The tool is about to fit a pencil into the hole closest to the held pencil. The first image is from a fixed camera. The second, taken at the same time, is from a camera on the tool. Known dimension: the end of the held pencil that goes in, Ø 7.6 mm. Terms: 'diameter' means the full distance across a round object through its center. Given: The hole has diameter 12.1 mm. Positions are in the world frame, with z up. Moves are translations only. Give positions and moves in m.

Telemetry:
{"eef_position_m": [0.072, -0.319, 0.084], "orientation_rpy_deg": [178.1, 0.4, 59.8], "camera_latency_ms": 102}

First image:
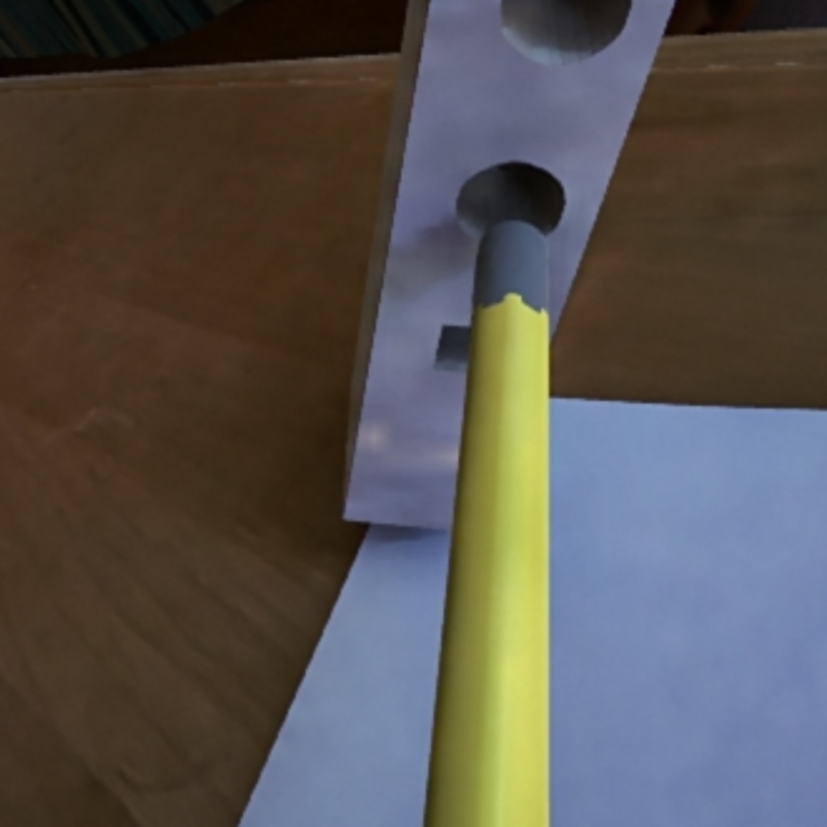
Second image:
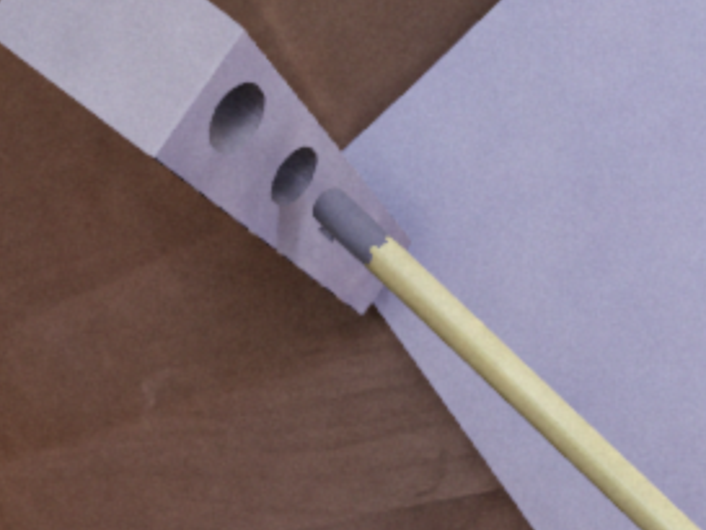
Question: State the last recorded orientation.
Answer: [178.1, 0.4, 59.8]

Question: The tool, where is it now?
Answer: [0.072, -0.319, 0.084]
